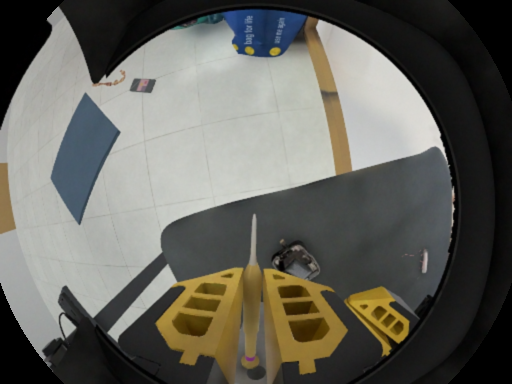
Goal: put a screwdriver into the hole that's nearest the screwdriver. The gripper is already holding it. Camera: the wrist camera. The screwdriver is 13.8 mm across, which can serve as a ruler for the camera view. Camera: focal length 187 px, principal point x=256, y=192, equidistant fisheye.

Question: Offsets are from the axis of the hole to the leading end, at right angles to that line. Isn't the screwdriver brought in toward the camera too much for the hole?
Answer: No
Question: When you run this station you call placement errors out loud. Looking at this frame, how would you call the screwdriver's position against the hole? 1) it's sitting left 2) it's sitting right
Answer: 1
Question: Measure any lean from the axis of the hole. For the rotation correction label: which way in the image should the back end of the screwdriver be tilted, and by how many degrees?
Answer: Left, 8°
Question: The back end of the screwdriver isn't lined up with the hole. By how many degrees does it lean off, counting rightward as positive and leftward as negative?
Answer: +8°
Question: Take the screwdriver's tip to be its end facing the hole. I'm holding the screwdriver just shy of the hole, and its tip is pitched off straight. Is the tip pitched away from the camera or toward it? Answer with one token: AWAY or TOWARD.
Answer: AWAY
